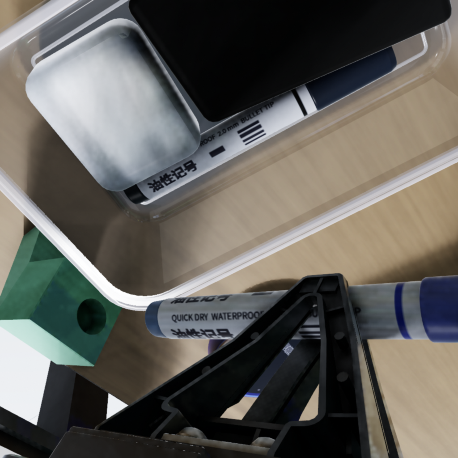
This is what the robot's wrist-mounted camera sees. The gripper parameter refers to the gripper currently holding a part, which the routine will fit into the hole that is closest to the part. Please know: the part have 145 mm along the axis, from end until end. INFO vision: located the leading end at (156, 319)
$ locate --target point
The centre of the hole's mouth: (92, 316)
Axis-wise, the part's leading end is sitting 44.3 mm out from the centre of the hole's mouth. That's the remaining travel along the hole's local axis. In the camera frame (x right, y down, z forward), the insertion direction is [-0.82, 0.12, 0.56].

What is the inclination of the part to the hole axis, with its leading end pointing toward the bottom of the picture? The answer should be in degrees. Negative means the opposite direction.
0.6

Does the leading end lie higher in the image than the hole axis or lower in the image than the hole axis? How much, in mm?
1.7 mm lower

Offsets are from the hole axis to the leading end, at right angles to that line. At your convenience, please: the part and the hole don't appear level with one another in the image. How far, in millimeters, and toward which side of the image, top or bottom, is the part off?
Toward the bottom, 1.7 mm

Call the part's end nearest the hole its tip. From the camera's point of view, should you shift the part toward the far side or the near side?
The far side

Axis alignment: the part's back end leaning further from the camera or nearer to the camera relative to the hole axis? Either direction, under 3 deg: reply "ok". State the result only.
ok
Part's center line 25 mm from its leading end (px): (205, 317)
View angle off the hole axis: 39.6 deg
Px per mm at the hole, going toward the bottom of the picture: 2.2
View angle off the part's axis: 47.2 deg
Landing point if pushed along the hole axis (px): (85, 320)
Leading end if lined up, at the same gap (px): (162, 314)
